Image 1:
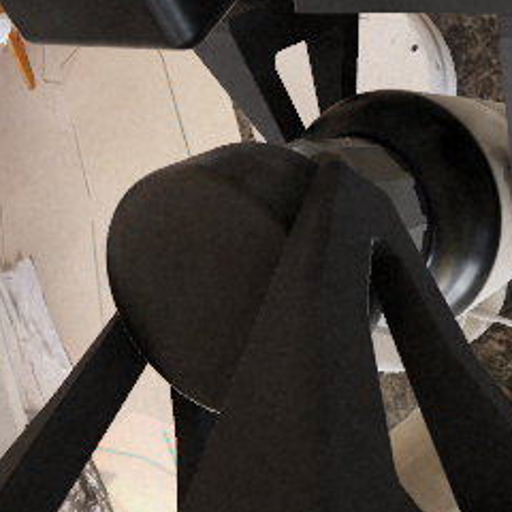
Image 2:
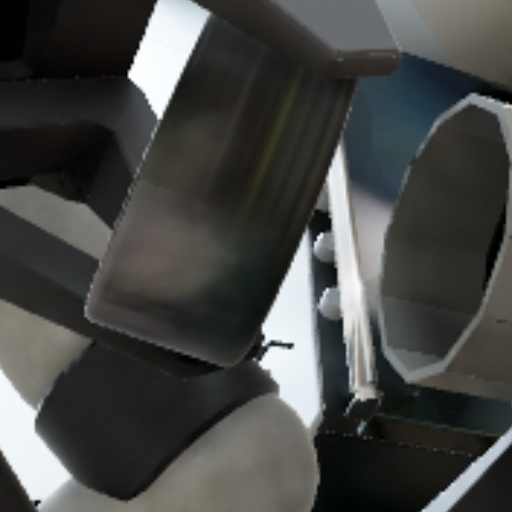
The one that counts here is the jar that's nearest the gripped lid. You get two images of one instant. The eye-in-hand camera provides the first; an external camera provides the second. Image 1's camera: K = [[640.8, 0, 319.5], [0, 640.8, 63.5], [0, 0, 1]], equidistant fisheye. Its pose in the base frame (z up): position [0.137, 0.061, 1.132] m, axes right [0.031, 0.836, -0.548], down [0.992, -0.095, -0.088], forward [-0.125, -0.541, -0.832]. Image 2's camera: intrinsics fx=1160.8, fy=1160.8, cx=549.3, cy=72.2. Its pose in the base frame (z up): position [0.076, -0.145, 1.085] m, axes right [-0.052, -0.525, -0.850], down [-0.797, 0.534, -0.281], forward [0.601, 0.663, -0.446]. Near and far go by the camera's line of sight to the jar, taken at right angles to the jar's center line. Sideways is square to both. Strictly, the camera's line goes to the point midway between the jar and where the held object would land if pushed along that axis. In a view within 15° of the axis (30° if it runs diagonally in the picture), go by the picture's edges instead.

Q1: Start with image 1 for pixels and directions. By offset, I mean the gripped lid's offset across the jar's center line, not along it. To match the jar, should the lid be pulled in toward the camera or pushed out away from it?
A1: Pushed out
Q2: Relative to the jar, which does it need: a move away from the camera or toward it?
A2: away
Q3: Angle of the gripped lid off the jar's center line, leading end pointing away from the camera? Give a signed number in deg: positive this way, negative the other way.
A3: 3.1
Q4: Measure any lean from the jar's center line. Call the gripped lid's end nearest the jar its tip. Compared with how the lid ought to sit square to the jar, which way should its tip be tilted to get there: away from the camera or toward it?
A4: Toward it
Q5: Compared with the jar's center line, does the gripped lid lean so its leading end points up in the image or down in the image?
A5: up
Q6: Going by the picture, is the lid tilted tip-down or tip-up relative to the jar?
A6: tip-up
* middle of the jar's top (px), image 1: (306, 233)
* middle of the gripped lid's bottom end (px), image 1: (270, 260)
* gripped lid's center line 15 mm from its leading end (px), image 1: (225, 292)
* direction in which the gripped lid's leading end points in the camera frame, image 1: [0.44, -0.10, 0.89]
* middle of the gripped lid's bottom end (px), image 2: (299, 203)
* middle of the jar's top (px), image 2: (438, 234)
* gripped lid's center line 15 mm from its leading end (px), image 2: (193, 164)
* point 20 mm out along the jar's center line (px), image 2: (304, 200)
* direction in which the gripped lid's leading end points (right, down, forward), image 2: [0.89, 0.38, 0.24]
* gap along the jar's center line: 19 mm
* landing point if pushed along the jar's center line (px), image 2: (423, 233)
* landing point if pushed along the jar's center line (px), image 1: (325, 246)
